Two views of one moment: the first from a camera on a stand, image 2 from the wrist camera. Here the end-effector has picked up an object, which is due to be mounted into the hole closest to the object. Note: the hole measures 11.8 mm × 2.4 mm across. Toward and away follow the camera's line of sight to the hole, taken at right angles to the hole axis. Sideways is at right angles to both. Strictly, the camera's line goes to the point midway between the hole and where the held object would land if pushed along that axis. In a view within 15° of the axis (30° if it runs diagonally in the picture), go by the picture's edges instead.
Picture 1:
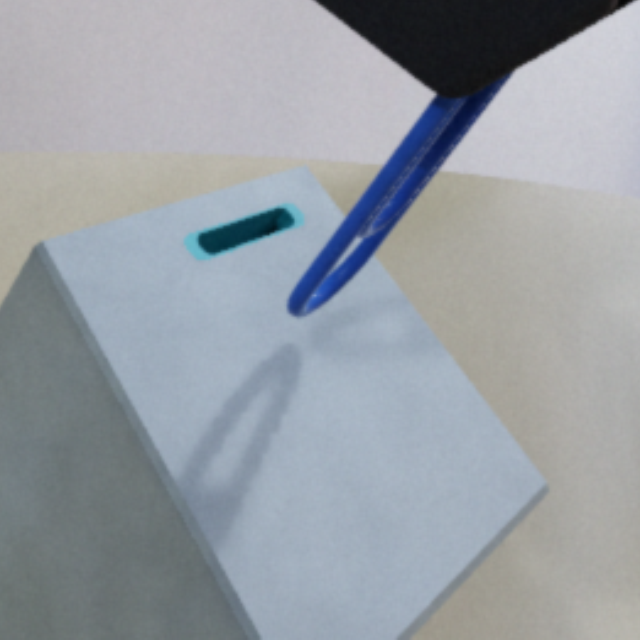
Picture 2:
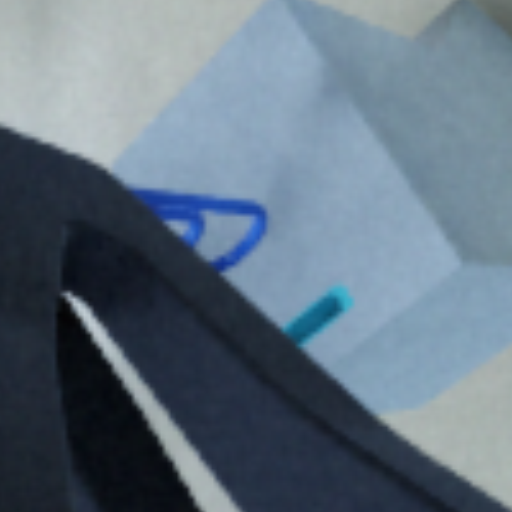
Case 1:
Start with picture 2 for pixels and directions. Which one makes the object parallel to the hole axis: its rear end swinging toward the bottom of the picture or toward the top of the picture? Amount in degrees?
up, 1 degree

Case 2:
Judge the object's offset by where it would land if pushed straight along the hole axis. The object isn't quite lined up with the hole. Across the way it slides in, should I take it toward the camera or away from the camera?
toward

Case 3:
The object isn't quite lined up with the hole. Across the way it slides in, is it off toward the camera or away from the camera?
away

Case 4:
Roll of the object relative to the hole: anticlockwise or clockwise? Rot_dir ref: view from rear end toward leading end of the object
anticlockwise
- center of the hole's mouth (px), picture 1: (248, 229)
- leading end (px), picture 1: (308, 306)
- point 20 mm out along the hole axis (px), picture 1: (355, 75)
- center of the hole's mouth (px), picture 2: (300, 330)
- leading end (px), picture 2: (253, 242)
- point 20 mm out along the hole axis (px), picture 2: (174, 333)
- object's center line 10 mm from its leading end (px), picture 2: (193, 238)
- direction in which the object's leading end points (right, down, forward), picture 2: [0.68, 0.08, 0.73]
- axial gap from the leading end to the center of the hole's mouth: 3 mm
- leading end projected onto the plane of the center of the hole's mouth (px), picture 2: (268, 243)
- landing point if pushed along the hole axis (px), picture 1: (294, 325)

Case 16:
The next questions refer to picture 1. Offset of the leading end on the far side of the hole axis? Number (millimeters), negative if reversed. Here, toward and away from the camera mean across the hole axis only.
-6

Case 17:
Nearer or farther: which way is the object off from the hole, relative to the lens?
Nearer

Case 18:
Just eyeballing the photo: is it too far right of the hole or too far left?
It's too far right.
